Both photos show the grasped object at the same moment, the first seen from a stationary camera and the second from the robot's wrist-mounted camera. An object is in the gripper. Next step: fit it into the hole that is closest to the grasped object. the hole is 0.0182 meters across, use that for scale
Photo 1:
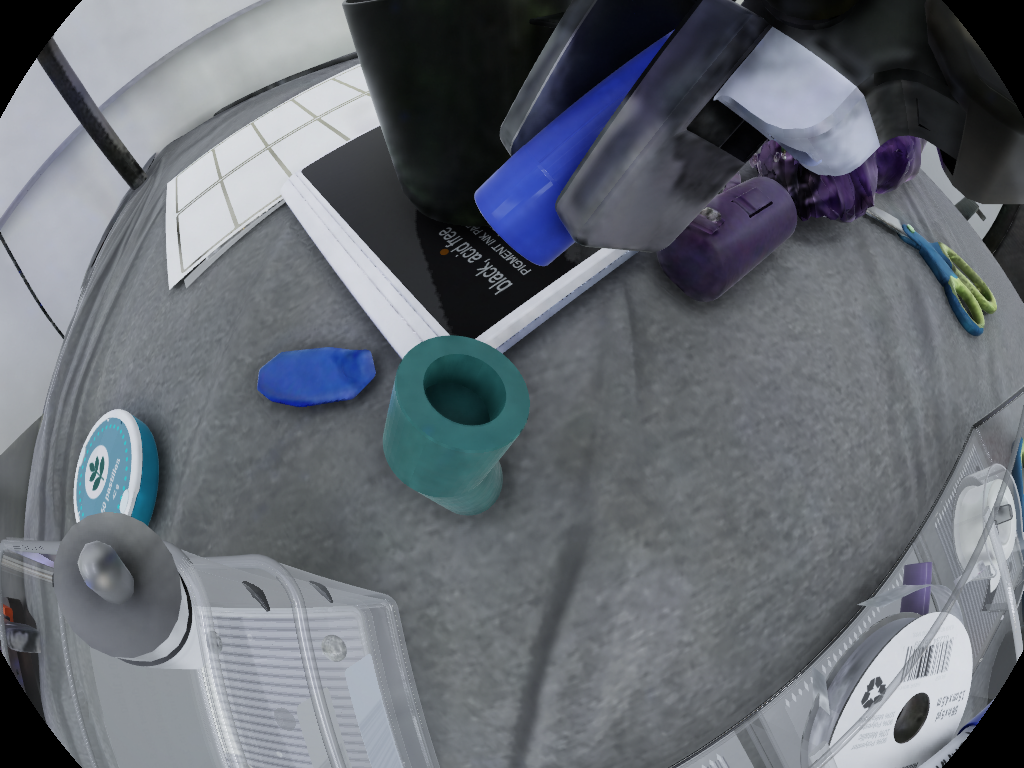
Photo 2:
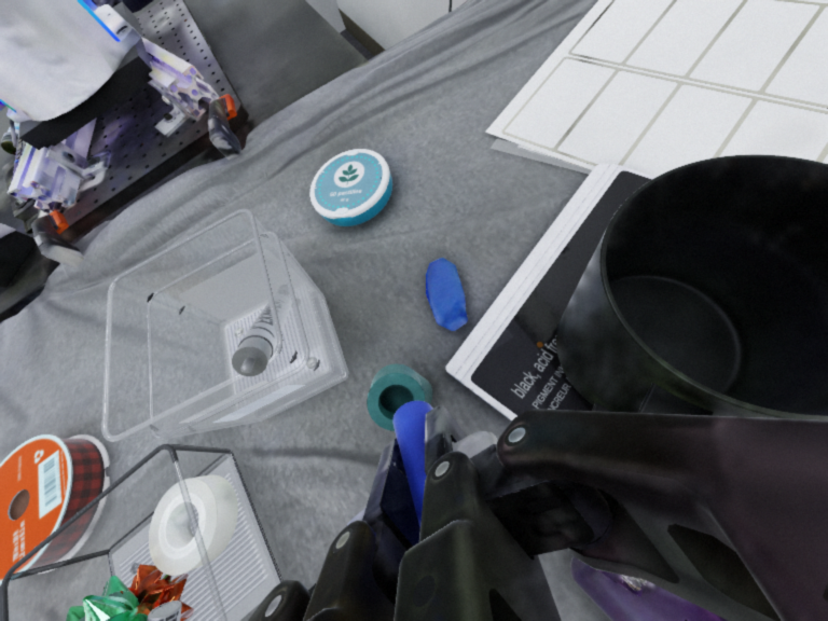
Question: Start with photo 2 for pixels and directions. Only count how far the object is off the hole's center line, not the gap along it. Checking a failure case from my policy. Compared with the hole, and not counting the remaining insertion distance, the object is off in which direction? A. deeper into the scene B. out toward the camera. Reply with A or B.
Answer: B
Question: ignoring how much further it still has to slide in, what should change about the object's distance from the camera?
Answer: make it farther
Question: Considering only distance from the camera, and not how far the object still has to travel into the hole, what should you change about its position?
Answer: Move it farther from the camera
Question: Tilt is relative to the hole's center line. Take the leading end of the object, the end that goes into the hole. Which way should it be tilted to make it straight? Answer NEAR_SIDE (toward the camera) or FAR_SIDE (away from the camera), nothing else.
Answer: FAR_SIDE
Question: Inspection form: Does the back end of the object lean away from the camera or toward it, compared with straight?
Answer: The back end leans 23° away from the camera.
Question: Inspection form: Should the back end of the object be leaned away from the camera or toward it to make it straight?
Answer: The back end should be leaned 23° toward the camera.
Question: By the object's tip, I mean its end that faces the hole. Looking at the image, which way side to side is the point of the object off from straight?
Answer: Left
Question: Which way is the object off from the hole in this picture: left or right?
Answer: right
